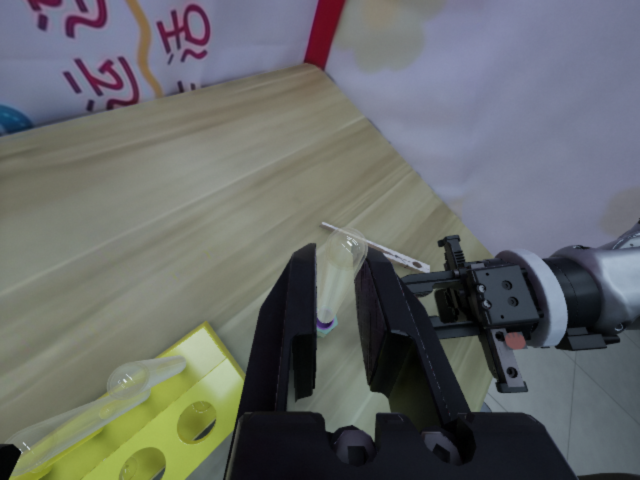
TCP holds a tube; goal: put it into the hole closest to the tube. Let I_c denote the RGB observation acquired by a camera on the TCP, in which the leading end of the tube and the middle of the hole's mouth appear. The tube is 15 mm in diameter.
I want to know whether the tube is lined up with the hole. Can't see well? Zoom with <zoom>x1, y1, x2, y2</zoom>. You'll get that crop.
<zoom>260, 260, 360, 360</zoom>
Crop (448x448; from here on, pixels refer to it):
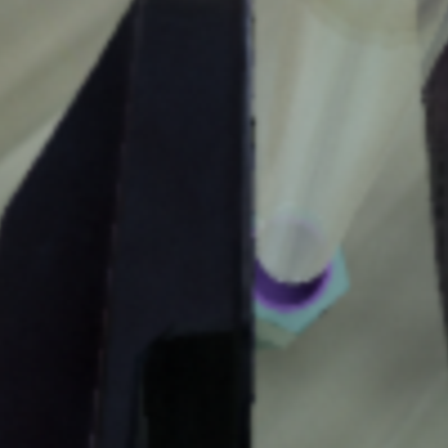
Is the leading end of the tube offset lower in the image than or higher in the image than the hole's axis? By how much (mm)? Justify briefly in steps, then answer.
Leading end at (294, 242), hole at (286, 263)
Gap along the axis ≈ 18.1 mm
Pushed straight in, it lands at (289, 253)
Its miss has a component of 9.3 px up in the image
Scale that way ≈ 5.14 px/mm
Offset = 9.3 / 5.14 = 1.8 mm
Answer: higher, 1.8 mm
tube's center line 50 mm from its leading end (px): (309, 192)
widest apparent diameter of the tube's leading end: 82 px
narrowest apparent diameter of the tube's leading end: 79 px
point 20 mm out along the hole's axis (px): (291, 250)
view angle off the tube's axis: 9°
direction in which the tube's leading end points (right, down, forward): [-0.03, 0.42, 0.91]
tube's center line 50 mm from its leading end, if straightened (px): (312, 197)
